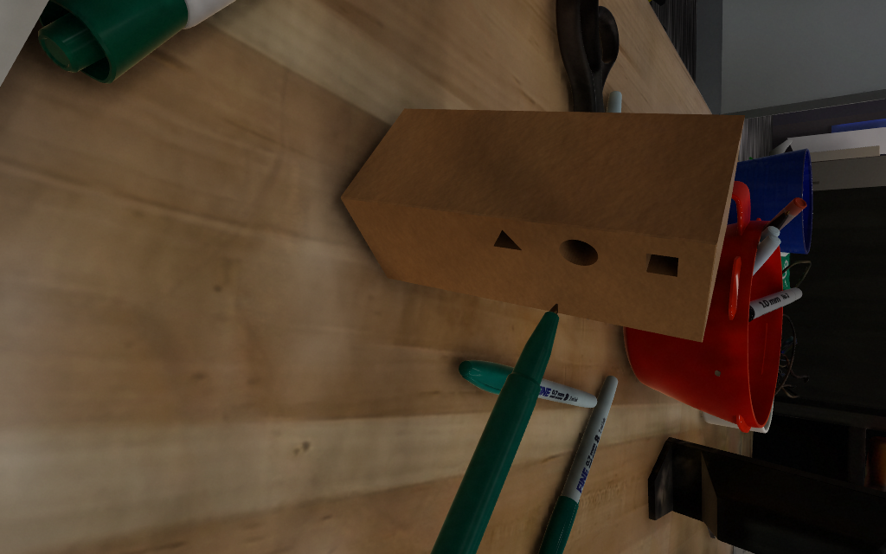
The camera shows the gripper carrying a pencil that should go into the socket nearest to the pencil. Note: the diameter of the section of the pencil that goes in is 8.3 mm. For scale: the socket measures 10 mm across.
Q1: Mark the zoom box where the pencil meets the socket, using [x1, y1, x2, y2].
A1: [500, 160, 770, 430]
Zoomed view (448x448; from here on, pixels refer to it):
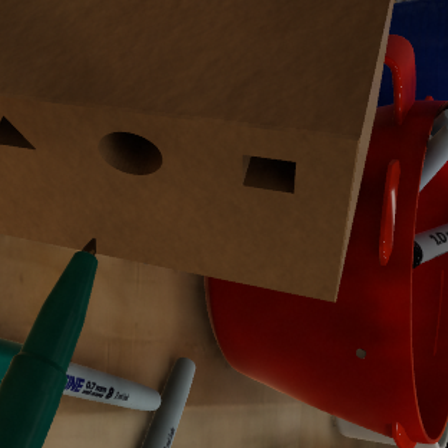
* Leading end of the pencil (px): [94, 238]
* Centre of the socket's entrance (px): [129, 153]
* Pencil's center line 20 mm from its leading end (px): [44, 359]
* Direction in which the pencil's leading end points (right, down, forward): [0.43, -0.82, 0.38]
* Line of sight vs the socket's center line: 53°
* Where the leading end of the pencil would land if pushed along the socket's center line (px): [124, 160]

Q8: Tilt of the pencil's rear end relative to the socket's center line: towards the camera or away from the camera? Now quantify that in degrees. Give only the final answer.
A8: 6° away

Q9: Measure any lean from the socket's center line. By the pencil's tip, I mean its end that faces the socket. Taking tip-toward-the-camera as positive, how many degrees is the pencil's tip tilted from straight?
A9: 6 degrees

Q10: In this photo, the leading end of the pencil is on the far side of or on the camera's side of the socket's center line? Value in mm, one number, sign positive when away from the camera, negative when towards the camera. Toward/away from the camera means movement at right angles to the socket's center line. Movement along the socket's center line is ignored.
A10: 2.1

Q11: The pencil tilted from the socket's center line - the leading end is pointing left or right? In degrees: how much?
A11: 1° right
